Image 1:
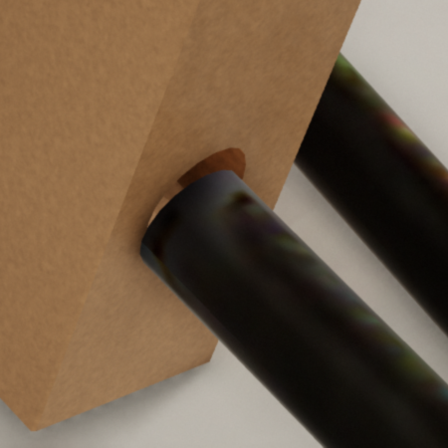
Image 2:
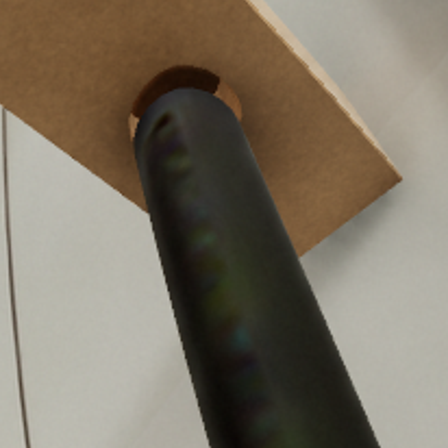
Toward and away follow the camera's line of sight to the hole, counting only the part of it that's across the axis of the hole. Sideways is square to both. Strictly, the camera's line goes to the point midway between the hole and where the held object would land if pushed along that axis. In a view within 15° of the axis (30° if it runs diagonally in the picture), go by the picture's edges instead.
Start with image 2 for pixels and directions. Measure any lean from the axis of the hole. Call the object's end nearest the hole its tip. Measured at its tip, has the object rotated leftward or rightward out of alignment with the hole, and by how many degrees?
Rightward, 2°
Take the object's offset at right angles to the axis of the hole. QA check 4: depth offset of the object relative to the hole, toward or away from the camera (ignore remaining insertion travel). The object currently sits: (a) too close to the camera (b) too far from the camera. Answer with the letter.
b
